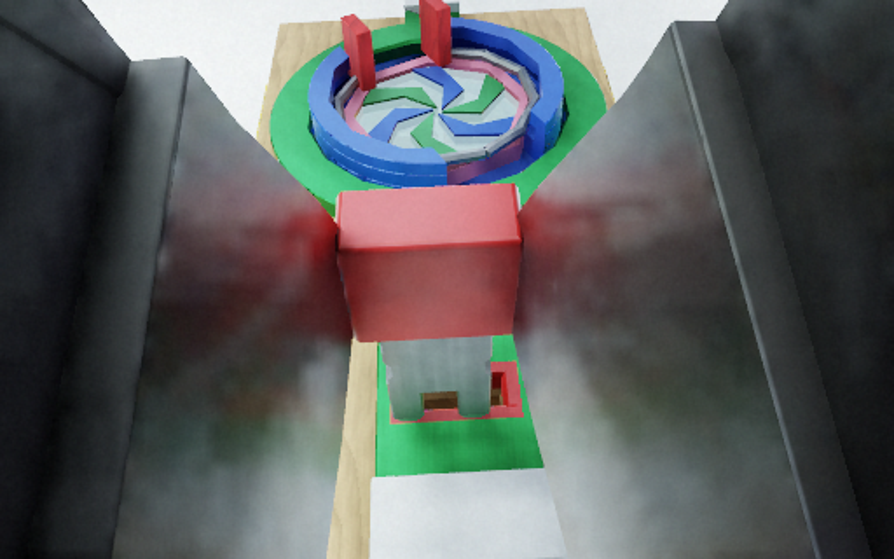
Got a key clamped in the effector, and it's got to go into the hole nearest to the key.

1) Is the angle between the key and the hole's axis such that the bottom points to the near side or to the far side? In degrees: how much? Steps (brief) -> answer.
If it were straight, the key would be seen about 33° from end-on
It's seen about 26° from end-on
Its tail end leans 33 - 26 = 7° to the near side, so its bottom points to the far side
Answer: Far side, 7°
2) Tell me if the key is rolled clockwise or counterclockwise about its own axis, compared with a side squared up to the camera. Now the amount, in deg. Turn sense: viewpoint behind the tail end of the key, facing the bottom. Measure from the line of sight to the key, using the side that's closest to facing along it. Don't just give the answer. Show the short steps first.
Across its bottom, its midline runs from (399, 415) to (483, 411)
Square to the camera, that would run from (399, 416) to (483, 410)
So it's rolled about 1° clockwise
Answer: Clockwise, 1°
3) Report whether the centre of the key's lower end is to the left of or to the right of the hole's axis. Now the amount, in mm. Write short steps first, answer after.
Bottom at (441, 413), hole at (455, 391)
Gap along the axis ≈ 2.5 mm
Pushed straight in, it lands at (441, 421)
Its miss has a component of 14.8 px left
Scale that way ≈ 5.72 px/mm
Offset = 14.8 / 5.72 = 2.6 mm
Answer: Left, 2.6 mm
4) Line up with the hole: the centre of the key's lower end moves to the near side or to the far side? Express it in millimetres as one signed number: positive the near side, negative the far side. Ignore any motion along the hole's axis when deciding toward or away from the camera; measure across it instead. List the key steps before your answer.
Bottom at (441, 413), hole at (455, 391)
Gap along the axis ≈ 2.5 mm
Pushed straight in, it lands at (441, 421)
Its miss has a component of 29.1 px to the near side
Scale that way ≈ 4.82 px/mm
Offset = 29.1 / 4.82 = 6.0 mm
Answer: -6.0
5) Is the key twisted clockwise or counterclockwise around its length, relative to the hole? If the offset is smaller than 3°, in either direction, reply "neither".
neither
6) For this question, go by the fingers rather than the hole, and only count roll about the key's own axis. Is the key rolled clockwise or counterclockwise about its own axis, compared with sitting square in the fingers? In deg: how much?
0°
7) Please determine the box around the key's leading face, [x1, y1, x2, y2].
[398, 402, 484, 424]
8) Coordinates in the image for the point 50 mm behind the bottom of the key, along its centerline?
(429, 225)
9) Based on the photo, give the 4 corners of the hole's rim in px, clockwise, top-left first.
(405, 379), (502, 373), (506, 404), (405, 410)
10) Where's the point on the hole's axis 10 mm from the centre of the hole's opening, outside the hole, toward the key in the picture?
(453, 357)
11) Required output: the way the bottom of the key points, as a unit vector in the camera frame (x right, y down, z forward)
[0.02, 0.58, 0.81]
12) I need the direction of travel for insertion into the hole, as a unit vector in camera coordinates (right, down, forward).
[0.03, 0.68, 0.74]
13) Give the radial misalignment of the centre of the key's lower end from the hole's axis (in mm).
6.6 mm
